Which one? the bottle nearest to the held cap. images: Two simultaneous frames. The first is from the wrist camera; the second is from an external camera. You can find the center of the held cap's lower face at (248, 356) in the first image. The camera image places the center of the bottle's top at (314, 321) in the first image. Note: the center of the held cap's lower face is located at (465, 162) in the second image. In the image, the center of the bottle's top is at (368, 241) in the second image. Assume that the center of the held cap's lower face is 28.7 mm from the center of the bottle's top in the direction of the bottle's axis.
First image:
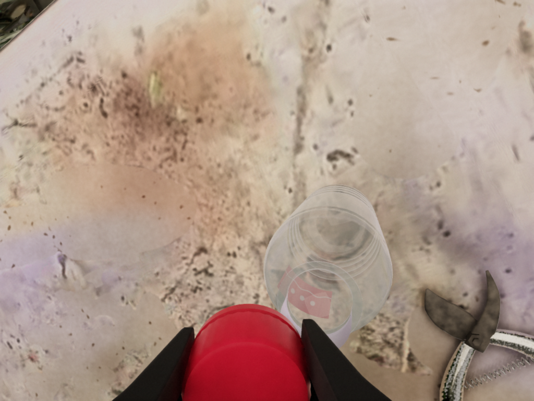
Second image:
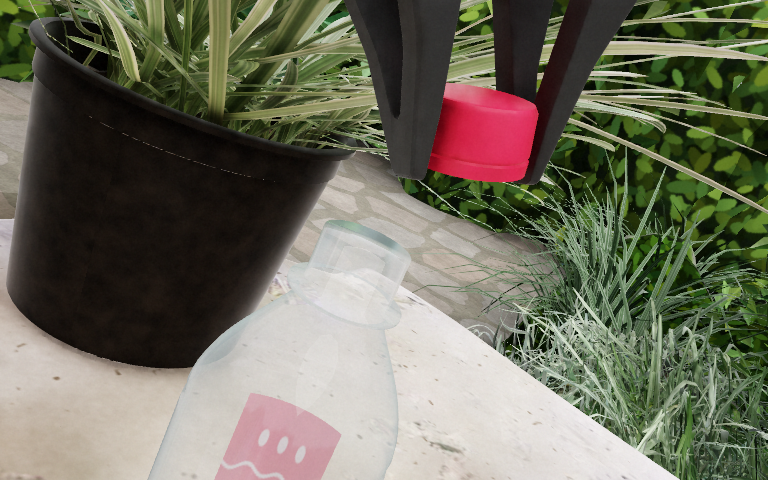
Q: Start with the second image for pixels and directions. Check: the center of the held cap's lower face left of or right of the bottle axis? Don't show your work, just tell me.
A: Right
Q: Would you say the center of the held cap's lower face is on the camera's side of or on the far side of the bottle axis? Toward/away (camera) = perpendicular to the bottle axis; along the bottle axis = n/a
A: Far side
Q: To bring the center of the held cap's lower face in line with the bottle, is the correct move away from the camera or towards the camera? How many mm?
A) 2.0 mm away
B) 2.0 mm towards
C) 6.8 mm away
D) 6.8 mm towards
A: D
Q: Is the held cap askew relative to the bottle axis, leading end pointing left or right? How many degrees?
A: 13° right
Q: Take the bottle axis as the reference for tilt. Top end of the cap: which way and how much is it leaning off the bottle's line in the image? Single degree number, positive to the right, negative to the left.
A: -13°
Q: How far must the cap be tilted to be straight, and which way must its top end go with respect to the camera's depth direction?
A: 5 degrees, top end away from the camera
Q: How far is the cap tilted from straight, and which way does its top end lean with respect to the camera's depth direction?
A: 5 degrees, top end toward the camera
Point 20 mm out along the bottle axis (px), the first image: (308, 350)
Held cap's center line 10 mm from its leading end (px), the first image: (247, 378)
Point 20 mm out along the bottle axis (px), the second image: (398, 173)
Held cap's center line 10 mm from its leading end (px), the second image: (472, 125)
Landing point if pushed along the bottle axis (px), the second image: (420, 257)
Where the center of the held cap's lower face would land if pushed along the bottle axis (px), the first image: (269, 313)
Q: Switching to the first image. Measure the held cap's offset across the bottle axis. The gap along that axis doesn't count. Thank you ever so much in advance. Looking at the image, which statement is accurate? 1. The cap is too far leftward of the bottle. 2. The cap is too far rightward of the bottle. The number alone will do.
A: 1
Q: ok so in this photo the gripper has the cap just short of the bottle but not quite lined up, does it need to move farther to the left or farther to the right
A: farther to the right
